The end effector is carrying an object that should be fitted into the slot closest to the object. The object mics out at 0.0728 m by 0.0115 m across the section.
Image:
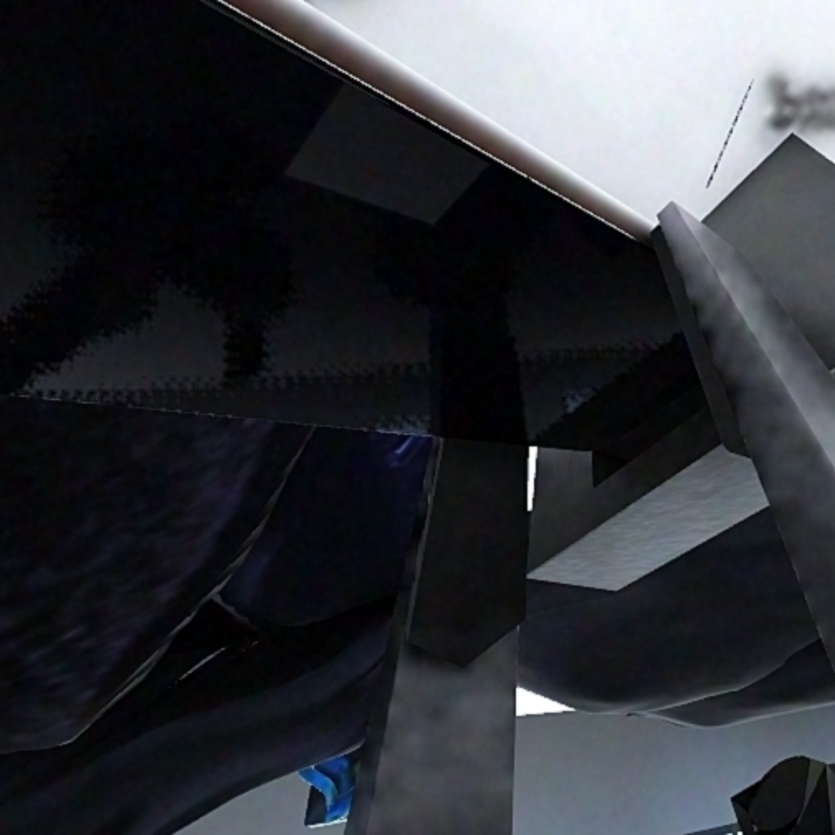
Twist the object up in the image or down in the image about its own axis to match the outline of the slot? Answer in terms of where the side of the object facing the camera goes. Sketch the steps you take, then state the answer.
Across its leading end, its midline runs from (669, 362) to (681, 397)
Matched to the slot, that would run from (668, 362) to (682, 397)
So it's rolled about 2° down in the image
=> Up
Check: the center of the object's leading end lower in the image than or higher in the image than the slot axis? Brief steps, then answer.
Leading end at (675, 379), slot at (669, 409)
Gap along the axis ≈ 2.4 mm
Pushed straight in, it lands at (680, 382)
Its miss has a component of 29.4 px up in the image
Scale that way ≈ 3.54 px/mm
Offset = 29.4 / 3.54 = 8.3 mm
=> Higher
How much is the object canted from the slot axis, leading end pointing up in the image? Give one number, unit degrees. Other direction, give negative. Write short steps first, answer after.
Leading end at (675, 379)
50 mm back along its center line: (530, 337)
If it were straight, that would be at (527, 307)
The difference has a component of 26.4 px down in the image
At about 4.54 px/mm, that's 26.4 / 4.54 = 5.8 mm
Its tail end leans asin(5.8 / 50) = 7° that way, so its leading end points up in the image
=> 7
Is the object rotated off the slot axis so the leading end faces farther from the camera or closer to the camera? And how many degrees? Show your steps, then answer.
If it were straight, the object would be seen about 50° from end-on
It's seen about 41° from end-on
Its tail end leans 50 - 41 = 9° closer to the camera, so its leading end points farther from the camera
=> Farther, 9 deg
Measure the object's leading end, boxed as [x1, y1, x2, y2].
[598, 298, 776, 449]
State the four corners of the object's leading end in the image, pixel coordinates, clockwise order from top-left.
(598, 414), (756, 298), (776, 333), (605, 449)
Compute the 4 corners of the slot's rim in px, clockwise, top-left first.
(591, 450), (758, 317), (777, 353), (592, 489)
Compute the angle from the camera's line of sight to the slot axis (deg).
49 deg
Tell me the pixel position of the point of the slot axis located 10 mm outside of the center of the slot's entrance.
(644, 398)
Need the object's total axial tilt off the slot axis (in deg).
12 deg
